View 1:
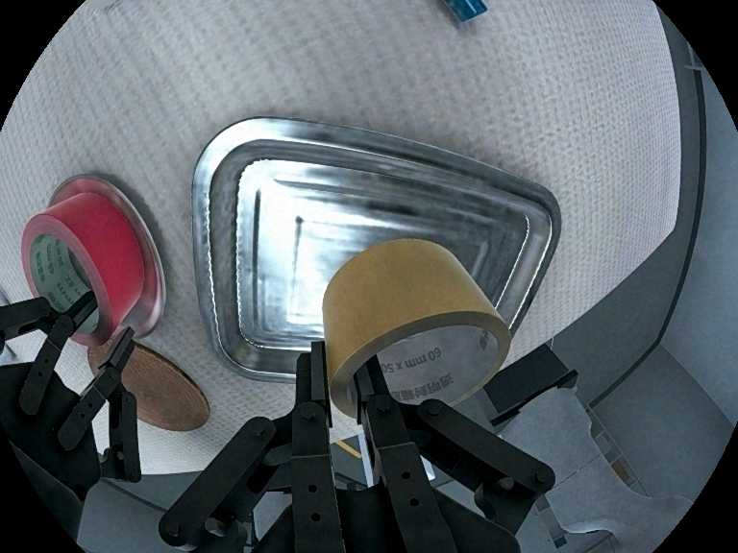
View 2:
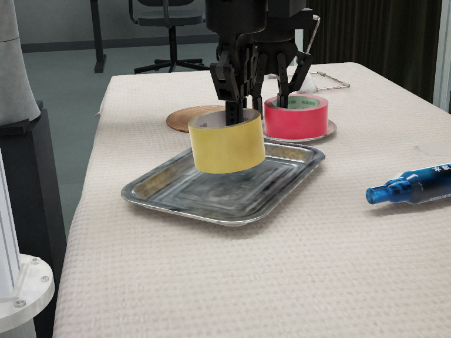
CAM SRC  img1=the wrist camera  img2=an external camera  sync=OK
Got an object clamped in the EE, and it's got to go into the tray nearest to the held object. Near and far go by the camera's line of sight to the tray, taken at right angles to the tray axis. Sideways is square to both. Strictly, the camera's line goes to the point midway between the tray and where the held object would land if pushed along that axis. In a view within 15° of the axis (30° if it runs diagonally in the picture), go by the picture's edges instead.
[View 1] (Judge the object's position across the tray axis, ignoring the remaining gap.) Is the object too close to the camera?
Yes.
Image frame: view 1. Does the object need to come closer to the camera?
No.
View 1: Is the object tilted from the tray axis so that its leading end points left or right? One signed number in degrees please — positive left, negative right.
-2
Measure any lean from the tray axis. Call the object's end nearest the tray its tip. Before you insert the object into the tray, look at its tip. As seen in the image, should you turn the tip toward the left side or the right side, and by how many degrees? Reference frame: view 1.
The left side, 2 degrees
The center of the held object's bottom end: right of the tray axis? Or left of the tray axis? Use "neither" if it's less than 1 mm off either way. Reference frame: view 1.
Left
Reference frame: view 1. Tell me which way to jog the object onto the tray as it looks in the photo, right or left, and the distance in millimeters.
Right, 3 millimeters
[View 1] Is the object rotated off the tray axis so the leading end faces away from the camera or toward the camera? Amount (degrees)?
Toward, 6°
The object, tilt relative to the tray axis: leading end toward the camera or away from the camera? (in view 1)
Toward
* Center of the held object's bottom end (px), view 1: (397, 304)
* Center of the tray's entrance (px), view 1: (396, 293)
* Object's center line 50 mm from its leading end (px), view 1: (422, 370)
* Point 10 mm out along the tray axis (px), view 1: (400, 301)
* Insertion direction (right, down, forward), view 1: [-0.18, -0.48, 0.86]
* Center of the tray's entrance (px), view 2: (229, 170)
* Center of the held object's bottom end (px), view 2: (230, 160)
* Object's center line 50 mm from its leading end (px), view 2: (224, 123)
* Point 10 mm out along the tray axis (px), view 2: (229, 163)
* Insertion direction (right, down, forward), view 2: [0.03, 0.93, 0.37]
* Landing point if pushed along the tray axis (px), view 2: (230, 169)
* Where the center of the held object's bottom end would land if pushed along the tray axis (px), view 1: (391, 293)
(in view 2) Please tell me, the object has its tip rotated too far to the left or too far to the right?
Too far to the right.
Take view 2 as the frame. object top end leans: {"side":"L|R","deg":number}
{"side":"L","deg":6}
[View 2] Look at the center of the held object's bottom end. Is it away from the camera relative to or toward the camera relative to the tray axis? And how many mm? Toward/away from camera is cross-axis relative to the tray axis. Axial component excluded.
Away, 3 mm
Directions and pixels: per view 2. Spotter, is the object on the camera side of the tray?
No
